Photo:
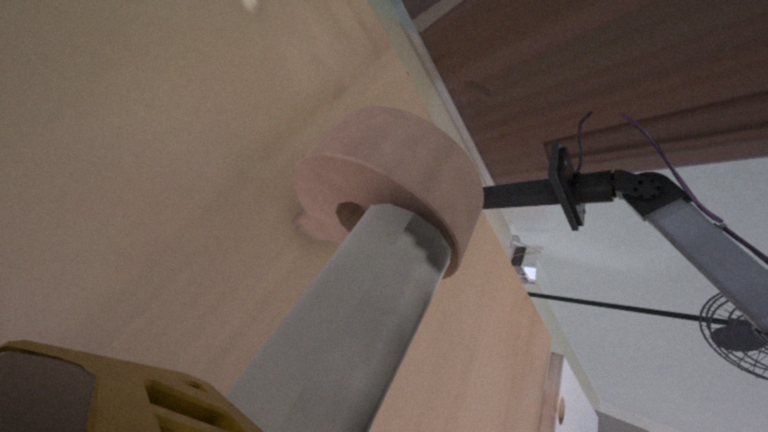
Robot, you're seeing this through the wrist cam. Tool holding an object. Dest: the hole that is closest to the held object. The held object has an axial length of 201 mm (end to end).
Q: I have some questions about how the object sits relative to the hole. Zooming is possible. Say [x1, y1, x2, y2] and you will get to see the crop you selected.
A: [240, 82, 590, 432]
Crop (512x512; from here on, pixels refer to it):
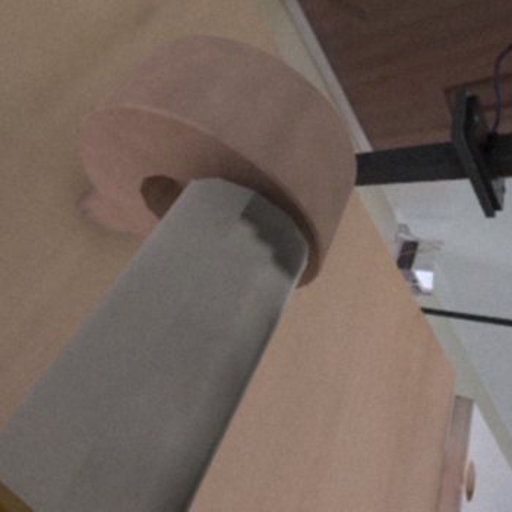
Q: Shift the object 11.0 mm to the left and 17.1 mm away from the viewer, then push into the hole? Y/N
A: No. Swing the object's tail end 3° to the right, pivoting on its leading end. Then make that move, and guide it straight in.
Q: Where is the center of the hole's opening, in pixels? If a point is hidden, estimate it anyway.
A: (188, 216)
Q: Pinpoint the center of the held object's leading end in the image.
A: (242, 227)
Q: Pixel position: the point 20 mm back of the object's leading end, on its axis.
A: (185, 317)
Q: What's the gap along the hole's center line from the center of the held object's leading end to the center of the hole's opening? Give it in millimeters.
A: 4.1 mm
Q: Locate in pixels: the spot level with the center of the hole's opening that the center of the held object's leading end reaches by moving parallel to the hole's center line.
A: (251, 211)
